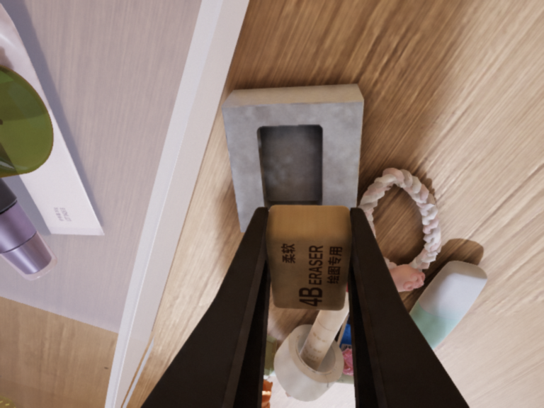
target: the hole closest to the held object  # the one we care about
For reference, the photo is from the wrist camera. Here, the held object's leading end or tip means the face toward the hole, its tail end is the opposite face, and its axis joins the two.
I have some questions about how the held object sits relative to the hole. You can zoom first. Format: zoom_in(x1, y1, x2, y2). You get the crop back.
zoom_in(170, 60, 450, 340)
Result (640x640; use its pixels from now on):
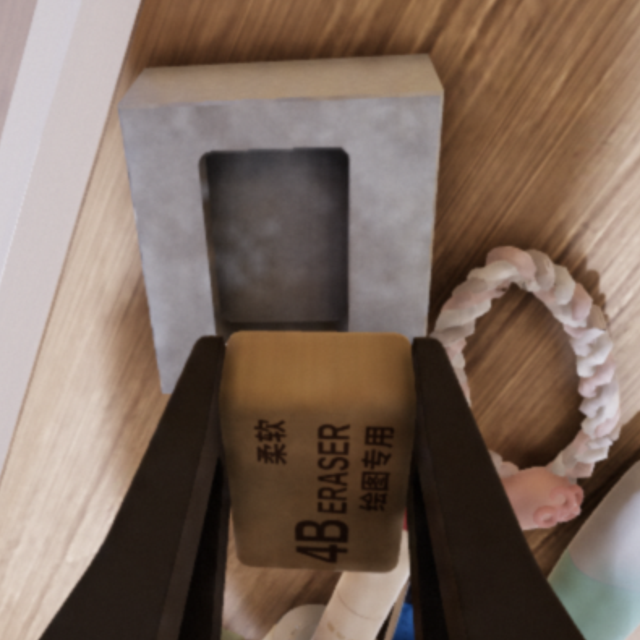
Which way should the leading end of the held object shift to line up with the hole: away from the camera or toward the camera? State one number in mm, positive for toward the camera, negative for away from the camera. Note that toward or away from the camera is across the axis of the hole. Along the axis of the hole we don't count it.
9
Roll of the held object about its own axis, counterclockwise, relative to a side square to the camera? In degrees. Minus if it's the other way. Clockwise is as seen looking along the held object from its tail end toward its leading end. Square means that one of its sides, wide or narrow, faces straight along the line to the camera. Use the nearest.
1
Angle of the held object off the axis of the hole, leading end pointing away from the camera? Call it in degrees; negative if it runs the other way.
-9
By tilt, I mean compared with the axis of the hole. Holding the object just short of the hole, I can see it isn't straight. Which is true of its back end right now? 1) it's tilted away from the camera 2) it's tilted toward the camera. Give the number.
1
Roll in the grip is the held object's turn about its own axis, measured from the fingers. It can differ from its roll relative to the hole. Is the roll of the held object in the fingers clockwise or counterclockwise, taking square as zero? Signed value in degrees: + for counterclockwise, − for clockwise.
-1
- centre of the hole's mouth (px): [277, 253]
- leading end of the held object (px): [317, 422]
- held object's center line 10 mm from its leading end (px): [316, 476]
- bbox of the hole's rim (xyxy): [196, 146, 349, 344]
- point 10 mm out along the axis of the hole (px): [274, 280]
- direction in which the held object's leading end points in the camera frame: [0.10, -0.66, 0.74]
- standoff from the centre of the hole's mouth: 36 mm
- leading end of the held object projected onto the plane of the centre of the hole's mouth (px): [319, 299]
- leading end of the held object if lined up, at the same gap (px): [264, 370]
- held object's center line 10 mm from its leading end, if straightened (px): [317, 469]
